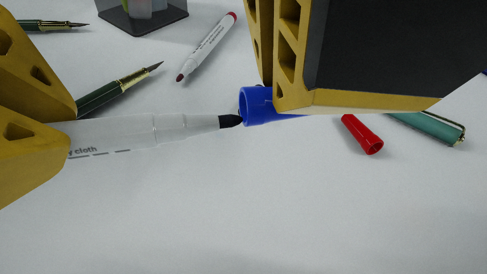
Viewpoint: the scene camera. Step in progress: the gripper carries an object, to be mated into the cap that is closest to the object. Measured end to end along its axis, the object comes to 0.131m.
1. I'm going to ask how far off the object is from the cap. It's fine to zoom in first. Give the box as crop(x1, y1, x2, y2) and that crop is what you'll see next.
crop(150, 70, 250, 170)
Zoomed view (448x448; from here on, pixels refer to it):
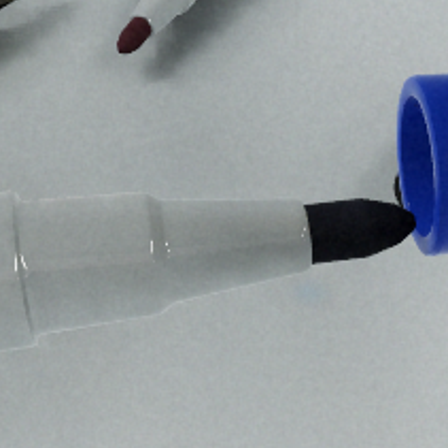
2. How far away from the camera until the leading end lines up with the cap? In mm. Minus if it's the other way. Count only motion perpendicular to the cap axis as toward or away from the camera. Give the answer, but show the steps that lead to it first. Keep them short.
Leading end at (414, 221), cap at (415, 167)
Gap along the axis ≈ 0.5 mm
Pushed straight in, it lands at (421, 220)
Its miss has a component of 0.2 px away from the camera
Scale that way ≈ 2.9 px/mm
Offset = 0.2 / 2.9 = 0.1 mm
Answer: -0.1
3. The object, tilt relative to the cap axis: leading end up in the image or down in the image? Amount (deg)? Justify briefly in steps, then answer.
Leading end at (414, 221)
20 mm back along its center line: (153, 253)
If it were straight, that would be at (152, 250)
The difference has a component of 3.4 px down in the image
At about 13.58 px/mm, that's 3.4 / 13.58 = 0.3 mm
Its tail end leans asin(0.3 / 20) = 1° that way, so its leading end points up in the image
Answer: up, 1 degree
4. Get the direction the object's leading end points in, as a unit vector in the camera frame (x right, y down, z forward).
[0.97, -0.13, 0.20]
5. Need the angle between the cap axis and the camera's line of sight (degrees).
77 degrees
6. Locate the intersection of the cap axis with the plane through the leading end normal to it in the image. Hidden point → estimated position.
(409, 167)
